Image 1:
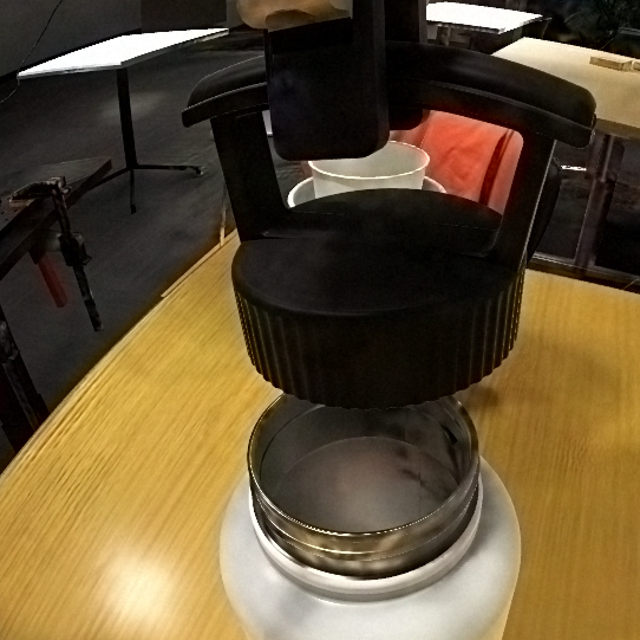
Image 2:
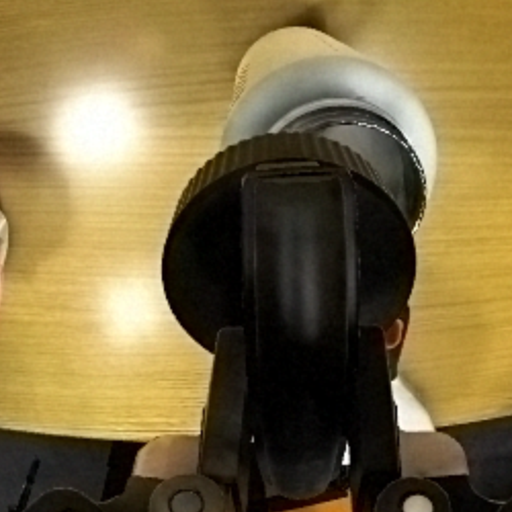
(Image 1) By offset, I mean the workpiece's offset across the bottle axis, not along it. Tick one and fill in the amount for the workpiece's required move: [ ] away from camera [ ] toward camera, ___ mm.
Toward camera, 20.1 mm

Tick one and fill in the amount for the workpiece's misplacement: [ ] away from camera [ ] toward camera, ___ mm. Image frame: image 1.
Away from camera, 20.1 mm

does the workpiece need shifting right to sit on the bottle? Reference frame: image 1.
no

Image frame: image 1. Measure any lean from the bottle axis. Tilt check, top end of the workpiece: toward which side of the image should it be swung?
Right
